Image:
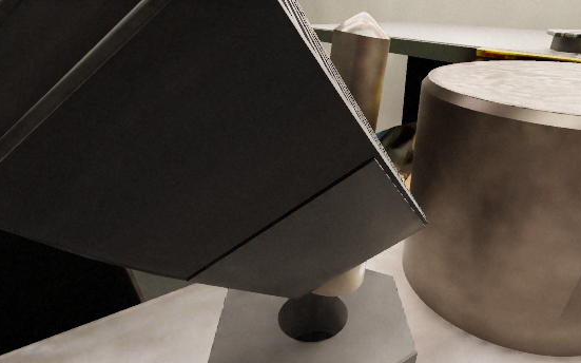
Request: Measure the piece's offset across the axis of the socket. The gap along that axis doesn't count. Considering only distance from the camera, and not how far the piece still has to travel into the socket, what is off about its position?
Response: It is too close to the camera
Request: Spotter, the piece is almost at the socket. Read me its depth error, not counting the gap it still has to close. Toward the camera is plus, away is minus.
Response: +0.6 mm
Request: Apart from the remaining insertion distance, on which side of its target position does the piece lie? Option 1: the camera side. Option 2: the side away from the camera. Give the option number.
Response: 1
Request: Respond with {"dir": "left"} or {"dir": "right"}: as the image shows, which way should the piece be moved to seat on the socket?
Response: {"dir": "left"}
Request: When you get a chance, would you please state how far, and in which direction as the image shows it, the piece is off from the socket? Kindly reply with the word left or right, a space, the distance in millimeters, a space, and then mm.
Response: right 3.5 mm
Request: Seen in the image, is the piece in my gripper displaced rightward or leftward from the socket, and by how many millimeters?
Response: Rightward, 3.5 mm
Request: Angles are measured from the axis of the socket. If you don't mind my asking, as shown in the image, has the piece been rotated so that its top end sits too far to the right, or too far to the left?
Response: Its top end sits 8.4° too far to the right.
